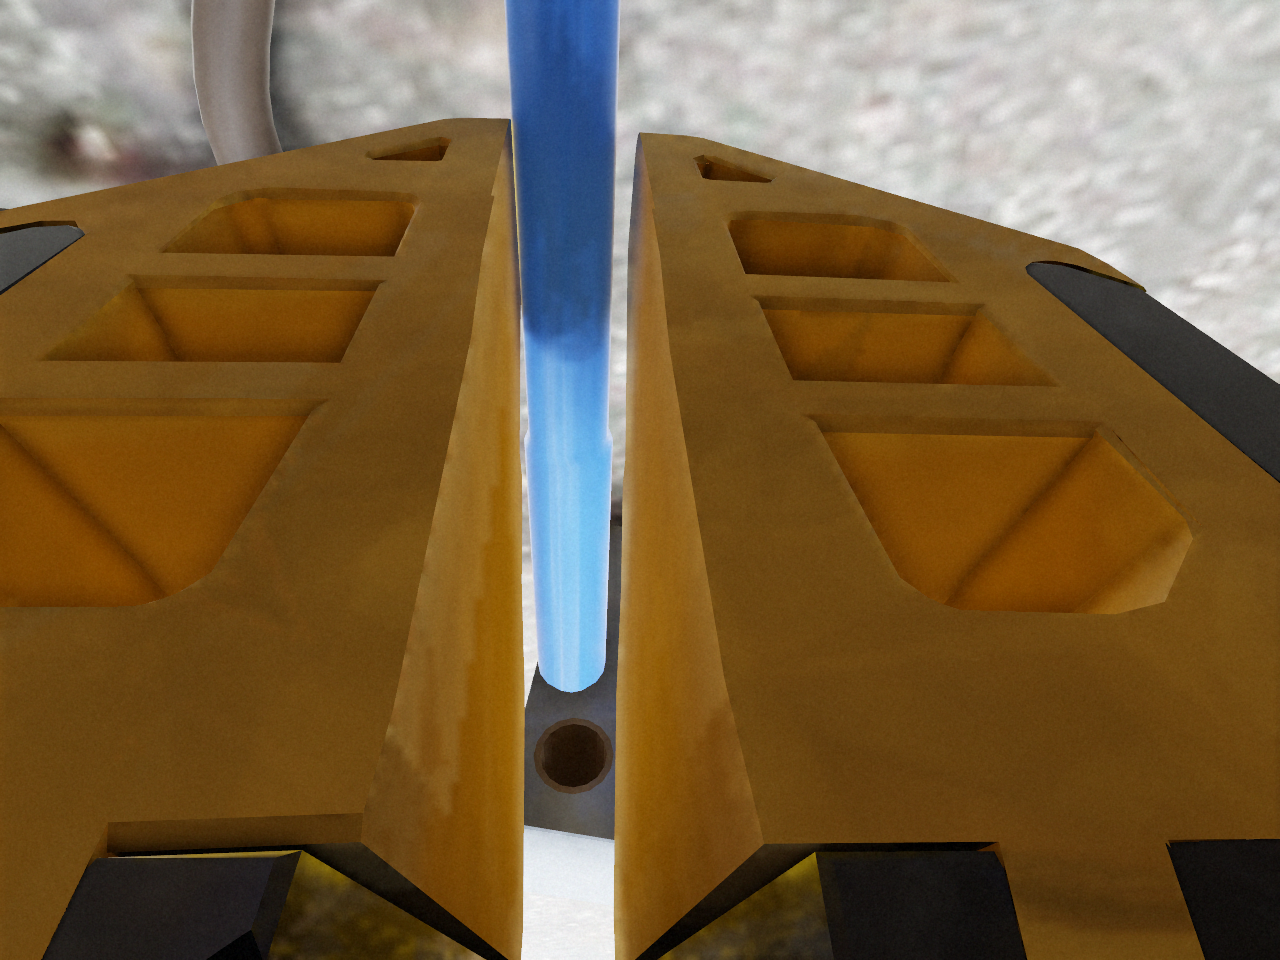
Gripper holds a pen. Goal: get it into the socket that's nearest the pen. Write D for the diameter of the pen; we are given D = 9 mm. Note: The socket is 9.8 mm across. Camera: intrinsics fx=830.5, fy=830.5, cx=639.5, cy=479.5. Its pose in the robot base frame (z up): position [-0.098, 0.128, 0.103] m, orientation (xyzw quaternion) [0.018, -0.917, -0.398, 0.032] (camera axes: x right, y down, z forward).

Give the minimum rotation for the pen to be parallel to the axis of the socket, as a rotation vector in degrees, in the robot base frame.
[-4, 0, 0]
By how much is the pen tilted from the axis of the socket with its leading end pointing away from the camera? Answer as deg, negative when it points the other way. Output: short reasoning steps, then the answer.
Leading end at x=571, y=670
50 mm back along its center line: x=567, y=376
If it were straight, that would be at x=562, y=397
The difference has a component of 22.4 px farther from the camera
At about 6.8 px/mm, that's 22.4 / 6.8 = 3.3 mm
Its back end leans asin(3.3 / 50) = 4° that way, so its leading end points closer to the camera
Answer: -4
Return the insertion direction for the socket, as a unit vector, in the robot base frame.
[-0.02, 1.00, 0.00]
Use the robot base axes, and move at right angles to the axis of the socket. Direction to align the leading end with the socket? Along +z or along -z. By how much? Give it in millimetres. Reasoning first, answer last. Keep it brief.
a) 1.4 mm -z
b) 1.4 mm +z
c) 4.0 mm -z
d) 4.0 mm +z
Move right ≈ -0.1 mm, along [-1.00, -0.02, -0.04]
Move farther from the camera ≈ -4.0 mm, along [0.04, 0.00, -1.00]
z: -0.1 × -0.04 + -4.0 × -1.0 = 4.0 mm
Answer: d
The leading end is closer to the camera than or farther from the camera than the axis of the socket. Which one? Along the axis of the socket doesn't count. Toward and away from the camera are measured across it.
farther
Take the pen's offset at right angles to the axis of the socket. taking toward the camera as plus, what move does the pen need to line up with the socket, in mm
+4.0 mm
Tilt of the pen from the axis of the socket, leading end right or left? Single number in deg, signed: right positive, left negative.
-1
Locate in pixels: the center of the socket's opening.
x=573, y=754
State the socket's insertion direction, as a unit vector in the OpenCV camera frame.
[-0.04, 0.68, 0.73]
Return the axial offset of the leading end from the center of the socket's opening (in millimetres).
17.9 mm
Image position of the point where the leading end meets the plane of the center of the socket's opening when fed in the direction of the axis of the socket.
x=573, y=730
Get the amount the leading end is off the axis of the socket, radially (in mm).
4.0 mm
